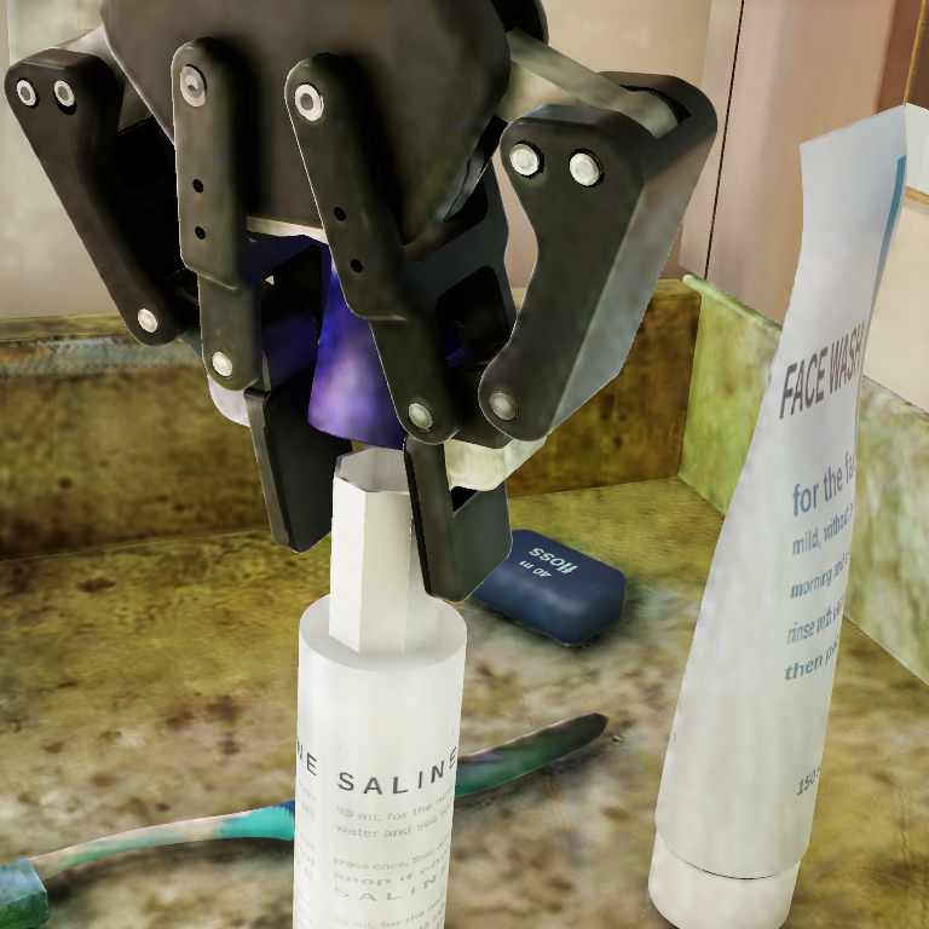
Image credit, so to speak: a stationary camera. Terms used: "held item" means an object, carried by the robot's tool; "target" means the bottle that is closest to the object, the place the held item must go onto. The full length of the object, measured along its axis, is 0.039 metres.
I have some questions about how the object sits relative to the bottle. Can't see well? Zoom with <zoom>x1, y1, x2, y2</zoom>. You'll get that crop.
<zoom>240, 330, 490, 580</zoom>
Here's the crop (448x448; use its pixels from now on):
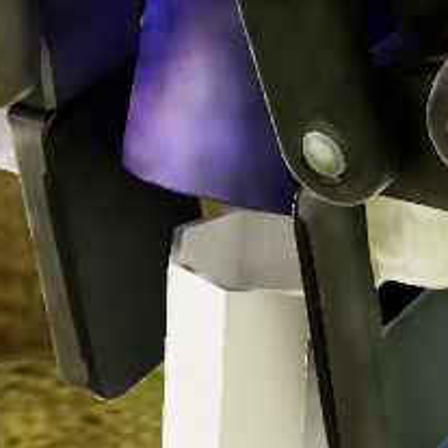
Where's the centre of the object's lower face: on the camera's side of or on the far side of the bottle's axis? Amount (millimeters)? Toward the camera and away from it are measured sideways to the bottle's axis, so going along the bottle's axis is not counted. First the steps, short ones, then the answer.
Lower end at (278, 186), bottle at (270, 249)
Gap along the axis ≈ 6.6 mm
Pushed straight on, it lands at (275, 241)
Its miss has a component of 8.4 px away from the camera
Scale that way ≈ 3.79 px/mm
Offset = 8.4 / 3.79 = 2.2 mm
=> far side, 2.2 mm
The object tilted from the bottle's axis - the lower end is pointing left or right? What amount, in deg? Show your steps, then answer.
Lower end at (278, 186)
10 mm back along its center line: (292, 98)
If it were straight, that would be at (282, 102)
The difference has a component of 9.9 px right
At about 9.13 px/mm, that's 9.9 / 9.13 = 1.1 mm
Its tail end leans asin(1.1 / 10) = 6° that way, so its lower end points left
=> left, 6°
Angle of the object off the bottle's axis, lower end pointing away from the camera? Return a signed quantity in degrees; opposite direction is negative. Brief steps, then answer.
If it were straight, the object would be seen about 66° from end-on
It's seen about 81° from end-on
Its tail end leans 81 - 66 = 15° away from the camera, so its lower end points towards the camera
=> -15
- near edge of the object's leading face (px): (281, 215)
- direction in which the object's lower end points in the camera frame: [-0.17, 0.97, 0.18]
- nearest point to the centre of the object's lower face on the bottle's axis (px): (273, 194)
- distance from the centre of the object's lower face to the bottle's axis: 2.3 mm
